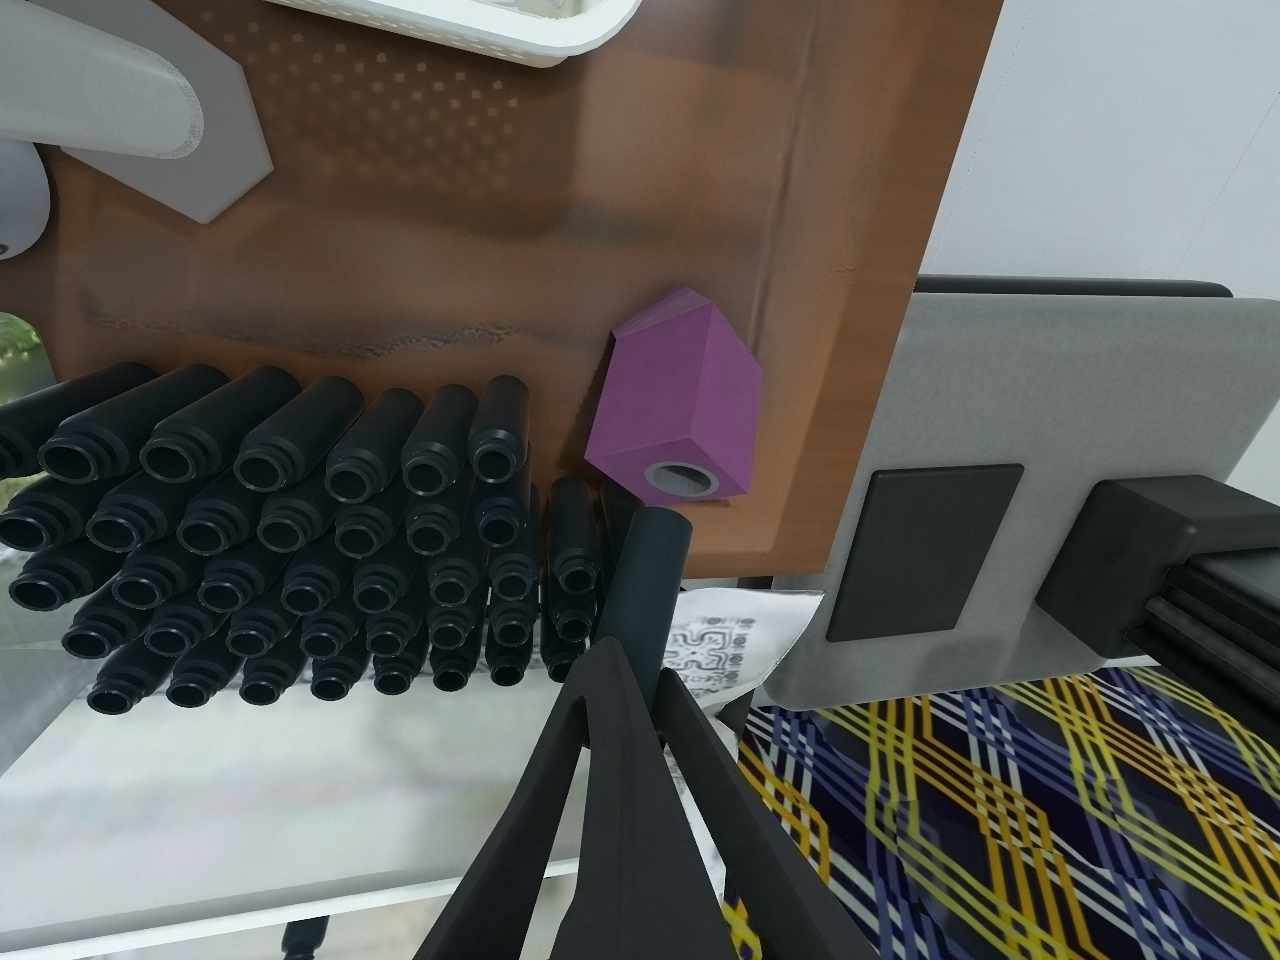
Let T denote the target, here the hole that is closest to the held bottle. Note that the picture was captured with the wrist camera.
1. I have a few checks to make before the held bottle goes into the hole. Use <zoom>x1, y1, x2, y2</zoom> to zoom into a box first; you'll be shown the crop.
<zoom>510, 410, 820, 720</zoom>
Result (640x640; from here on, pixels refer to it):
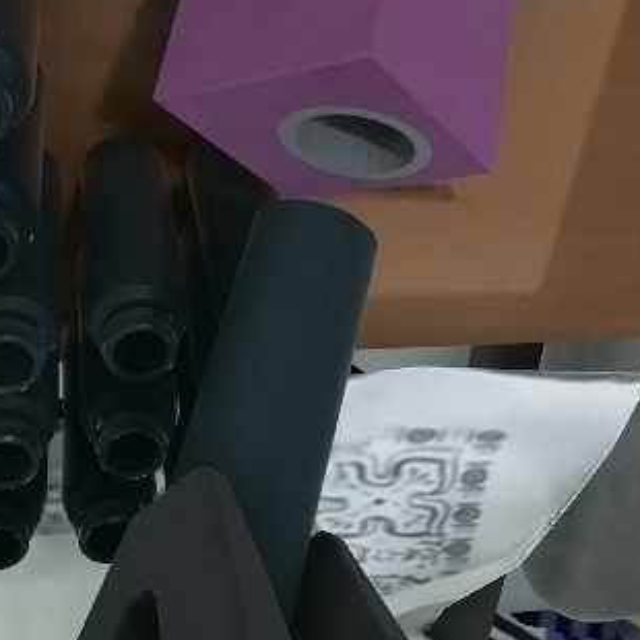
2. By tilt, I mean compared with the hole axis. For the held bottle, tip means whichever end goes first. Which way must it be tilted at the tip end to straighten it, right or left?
left
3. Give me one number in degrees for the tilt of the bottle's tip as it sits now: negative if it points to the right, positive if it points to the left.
-4°
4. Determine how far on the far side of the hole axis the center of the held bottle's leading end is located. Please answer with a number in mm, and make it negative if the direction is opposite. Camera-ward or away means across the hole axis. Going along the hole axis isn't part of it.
-3.4
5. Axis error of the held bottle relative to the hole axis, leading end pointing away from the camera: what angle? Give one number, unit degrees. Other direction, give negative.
8
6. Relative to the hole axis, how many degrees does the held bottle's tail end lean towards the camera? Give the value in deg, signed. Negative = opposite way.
8
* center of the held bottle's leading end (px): (317, 230)
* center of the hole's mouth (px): (353, 144)
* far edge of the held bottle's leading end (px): (311, 259)
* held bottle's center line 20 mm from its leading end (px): (282, 354)
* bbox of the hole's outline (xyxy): [292, 114, 415, 172]
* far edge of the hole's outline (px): (348, 170)
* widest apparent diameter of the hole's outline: 125 px
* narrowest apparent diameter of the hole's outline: 55 px
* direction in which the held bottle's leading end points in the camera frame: [0.26, -0.80, 0.54]
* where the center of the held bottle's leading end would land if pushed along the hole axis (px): (335, 131)
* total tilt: 9 deg
